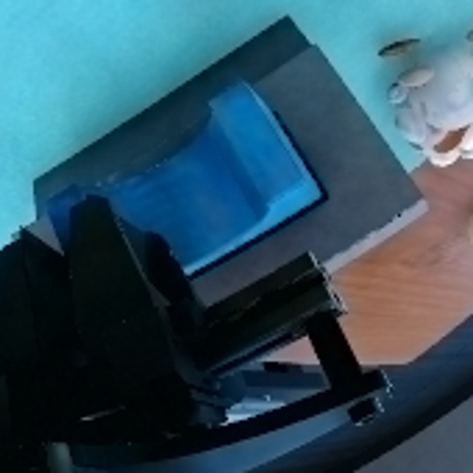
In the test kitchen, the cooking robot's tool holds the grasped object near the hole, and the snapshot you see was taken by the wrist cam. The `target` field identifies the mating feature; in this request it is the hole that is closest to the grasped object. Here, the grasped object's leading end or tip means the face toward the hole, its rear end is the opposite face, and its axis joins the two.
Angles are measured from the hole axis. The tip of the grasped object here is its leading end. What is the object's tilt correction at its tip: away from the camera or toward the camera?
The tip needs 7° toward the camera.
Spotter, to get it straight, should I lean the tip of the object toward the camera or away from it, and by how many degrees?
Toward the camera, 7°
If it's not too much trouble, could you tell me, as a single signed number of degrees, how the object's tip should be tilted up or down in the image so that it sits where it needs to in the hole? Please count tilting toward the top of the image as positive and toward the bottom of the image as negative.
-3°
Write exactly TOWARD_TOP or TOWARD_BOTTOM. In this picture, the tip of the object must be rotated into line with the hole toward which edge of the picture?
TOWARD_BOTTOM
